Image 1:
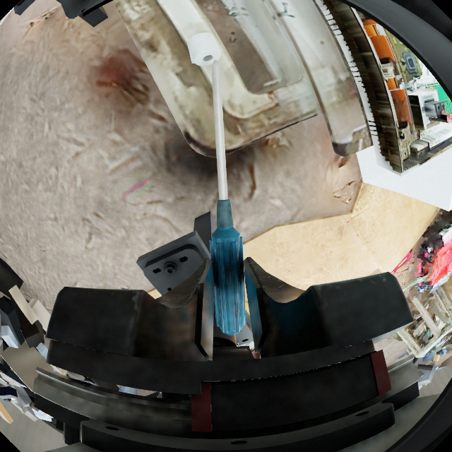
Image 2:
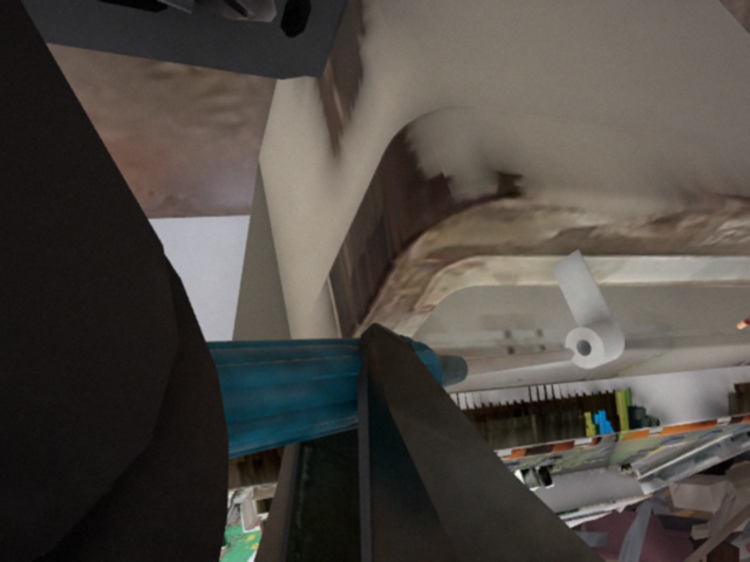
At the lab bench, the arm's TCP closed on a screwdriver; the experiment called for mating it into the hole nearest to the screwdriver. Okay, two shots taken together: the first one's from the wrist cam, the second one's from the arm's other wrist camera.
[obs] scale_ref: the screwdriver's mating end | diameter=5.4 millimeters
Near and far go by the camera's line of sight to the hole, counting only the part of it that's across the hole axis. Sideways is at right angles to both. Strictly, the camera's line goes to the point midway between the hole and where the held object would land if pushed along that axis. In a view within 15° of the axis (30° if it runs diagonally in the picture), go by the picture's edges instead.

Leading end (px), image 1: [215, 60]
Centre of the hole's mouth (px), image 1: [207, 58]
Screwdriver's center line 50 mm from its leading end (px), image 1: [219, 128]
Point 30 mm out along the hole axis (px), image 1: [222, 94]
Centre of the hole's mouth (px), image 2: [583, 347]
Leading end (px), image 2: [573, 353]
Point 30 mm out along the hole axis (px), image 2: [542, 362]
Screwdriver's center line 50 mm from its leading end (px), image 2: [521, 360]
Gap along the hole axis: 3.2 mm
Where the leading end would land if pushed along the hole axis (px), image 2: [577, 351]
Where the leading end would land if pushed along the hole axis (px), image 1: [213, 56]

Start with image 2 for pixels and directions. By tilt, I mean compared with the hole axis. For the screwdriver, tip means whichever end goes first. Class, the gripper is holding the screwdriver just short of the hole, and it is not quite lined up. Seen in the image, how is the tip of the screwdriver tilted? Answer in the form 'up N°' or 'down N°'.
down 5°

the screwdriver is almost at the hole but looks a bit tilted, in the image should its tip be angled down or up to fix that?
its tip should be angled up.

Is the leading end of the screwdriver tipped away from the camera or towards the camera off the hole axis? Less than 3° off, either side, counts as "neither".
Away

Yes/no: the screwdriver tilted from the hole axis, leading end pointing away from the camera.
Yes

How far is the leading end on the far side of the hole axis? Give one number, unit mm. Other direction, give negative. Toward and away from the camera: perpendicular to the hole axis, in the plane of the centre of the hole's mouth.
4.0

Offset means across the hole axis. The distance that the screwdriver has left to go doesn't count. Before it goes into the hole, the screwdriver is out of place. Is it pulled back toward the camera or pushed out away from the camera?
Pushed out

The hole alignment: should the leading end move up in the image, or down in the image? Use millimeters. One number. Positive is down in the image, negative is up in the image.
-0.7

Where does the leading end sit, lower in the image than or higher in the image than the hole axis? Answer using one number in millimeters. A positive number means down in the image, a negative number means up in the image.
0.7
